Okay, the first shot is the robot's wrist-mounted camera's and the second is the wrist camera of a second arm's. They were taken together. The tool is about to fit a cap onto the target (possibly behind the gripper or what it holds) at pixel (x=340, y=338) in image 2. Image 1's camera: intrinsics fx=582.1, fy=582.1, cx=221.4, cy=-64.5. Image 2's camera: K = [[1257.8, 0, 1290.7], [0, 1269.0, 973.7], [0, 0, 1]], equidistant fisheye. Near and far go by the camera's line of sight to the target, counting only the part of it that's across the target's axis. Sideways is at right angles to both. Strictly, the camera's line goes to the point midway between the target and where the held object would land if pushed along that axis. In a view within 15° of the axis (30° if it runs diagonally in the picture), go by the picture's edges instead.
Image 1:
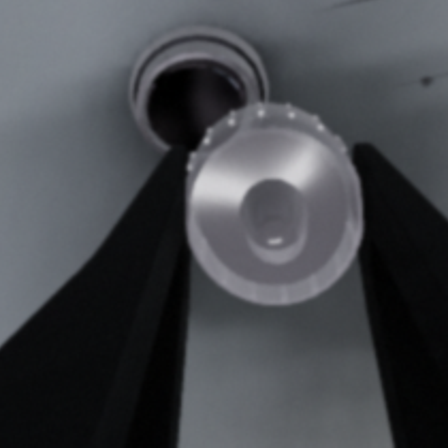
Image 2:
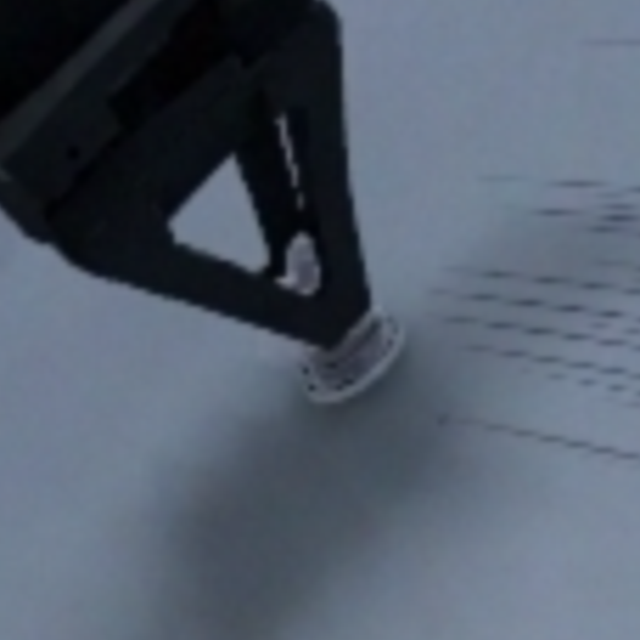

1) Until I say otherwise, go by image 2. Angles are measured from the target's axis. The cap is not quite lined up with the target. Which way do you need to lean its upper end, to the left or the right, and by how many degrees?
To the left, 19.9°
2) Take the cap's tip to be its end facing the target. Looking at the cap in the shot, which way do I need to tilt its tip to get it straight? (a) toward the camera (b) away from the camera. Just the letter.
b
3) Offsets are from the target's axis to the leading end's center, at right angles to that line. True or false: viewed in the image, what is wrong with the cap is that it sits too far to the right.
False
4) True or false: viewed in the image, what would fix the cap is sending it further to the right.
True
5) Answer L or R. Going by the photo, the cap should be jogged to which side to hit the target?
R
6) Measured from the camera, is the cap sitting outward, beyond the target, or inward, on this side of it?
Inward
